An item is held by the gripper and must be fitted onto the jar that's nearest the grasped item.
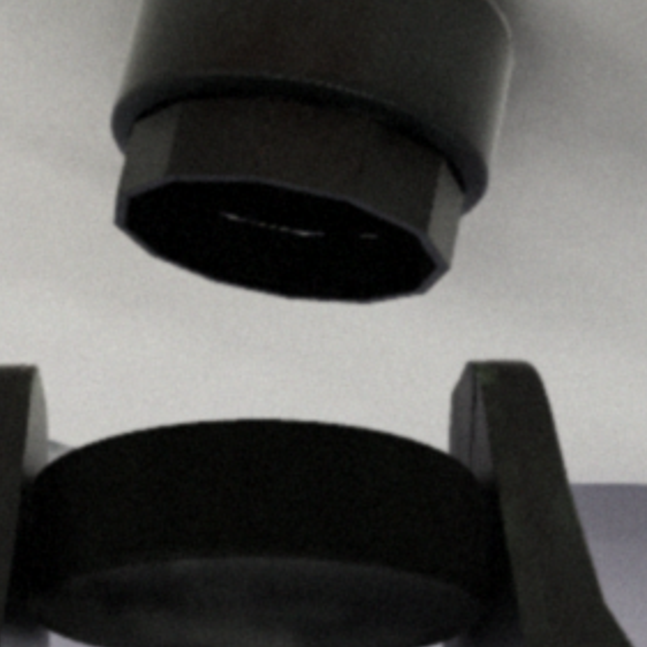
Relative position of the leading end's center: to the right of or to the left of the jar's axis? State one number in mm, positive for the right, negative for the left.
3.3
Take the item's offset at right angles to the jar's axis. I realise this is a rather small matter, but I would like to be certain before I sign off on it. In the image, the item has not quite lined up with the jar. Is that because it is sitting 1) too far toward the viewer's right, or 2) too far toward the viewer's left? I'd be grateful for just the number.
1
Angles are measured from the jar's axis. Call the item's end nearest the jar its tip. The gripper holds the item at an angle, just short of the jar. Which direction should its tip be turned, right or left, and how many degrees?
Right, 12 degrees
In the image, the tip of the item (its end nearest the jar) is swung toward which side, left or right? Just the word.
left
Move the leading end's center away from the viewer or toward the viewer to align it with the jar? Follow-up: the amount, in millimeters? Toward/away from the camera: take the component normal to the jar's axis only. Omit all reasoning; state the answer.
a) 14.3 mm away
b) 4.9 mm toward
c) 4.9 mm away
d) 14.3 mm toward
a
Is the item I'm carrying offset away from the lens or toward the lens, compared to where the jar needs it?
It's offset toward the lens.
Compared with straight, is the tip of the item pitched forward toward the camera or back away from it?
The tip is pitched back away from the camera.
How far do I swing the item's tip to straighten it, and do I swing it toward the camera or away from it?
11°, toward the camera
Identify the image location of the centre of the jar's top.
(275, 245)
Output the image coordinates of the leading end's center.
(249, 500)
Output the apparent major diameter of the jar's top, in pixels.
338 px
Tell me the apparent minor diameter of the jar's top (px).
113 px
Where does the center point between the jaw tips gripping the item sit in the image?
(246, 432)
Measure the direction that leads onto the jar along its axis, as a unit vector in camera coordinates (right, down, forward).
[0.23, -0.96, 0.14]
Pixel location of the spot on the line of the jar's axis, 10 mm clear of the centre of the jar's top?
(258, 322)
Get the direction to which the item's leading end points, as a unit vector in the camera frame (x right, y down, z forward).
[0.04, -0.93, 0.35]
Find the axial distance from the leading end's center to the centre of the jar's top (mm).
33.5 mm
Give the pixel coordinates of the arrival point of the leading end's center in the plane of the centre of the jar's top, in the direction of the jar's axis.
(312, 208)
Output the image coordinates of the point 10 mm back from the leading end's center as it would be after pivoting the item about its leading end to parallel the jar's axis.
(229, 591)
